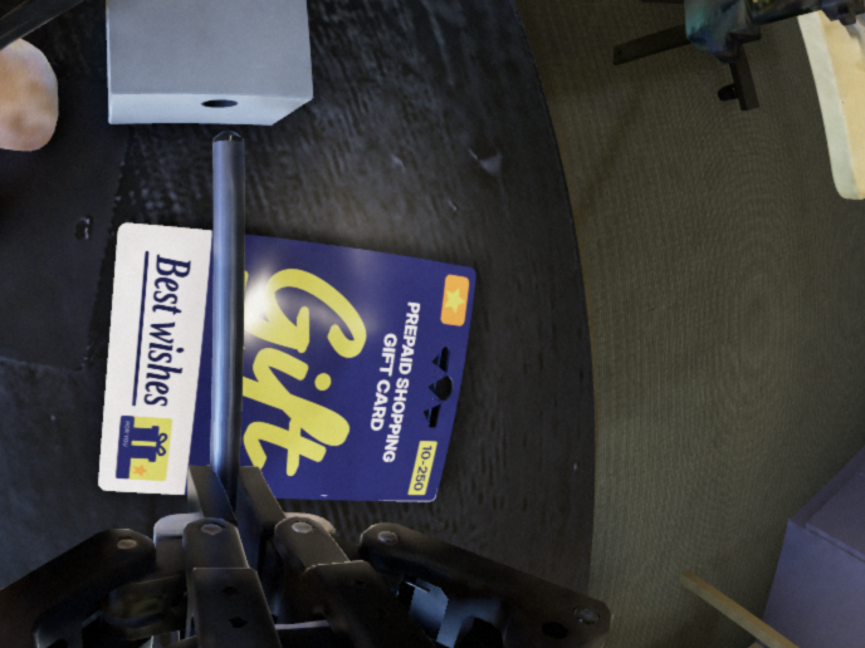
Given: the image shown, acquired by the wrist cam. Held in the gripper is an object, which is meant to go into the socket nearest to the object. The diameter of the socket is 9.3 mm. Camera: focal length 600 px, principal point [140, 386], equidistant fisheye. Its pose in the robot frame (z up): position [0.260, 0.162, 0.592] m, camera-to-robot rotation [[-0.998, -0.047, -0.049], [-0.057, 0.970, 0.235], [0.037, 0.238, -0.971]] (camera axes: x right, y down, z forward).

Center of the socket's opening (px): [219, 103]
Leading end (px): [228, 131]
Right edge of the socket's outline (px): [235, 103]
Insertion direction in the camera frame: [-0.03, -0.97, -0.24]
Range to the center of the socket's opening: 17.6 cm
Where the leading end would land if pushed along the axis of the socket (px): [226, 97]
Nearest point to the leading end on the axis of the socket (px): [220, 136]

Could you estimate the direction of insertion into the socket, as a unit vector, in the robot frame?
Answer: [0.09, -1.00, 0.00]

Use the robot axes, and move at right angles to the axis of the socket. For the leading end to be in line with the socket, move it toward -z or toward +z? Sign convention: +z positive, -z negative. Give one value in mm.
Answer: -8.2

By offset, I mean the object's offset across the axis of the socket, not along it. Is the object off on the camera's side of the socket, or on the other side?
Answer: the camera's side

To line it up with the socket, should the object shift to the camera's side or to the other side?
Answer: the other side

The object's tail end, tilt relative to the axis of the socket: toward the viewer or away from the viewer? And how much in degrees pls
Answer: Toward, 5 deg

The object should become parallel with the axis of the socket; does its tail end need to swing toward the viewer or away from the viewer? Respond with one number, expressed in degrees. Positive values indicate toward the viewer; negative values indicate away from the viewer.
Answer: -5

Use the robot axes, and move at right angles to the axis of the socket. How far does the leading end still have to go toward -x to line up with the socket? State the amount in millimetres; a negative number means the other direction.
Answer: -0.7

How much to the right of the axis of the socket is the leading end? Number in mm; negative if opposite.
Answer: 2.1

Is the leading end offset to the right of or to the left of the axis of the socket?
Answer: Right

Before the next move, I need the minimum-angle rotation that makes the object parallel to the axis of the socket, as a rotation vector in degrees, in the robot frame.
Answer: [-5, 0, 2]

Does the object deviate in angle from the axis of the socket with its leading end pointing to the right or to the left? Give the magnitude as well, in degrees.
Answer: Right, 1 deg
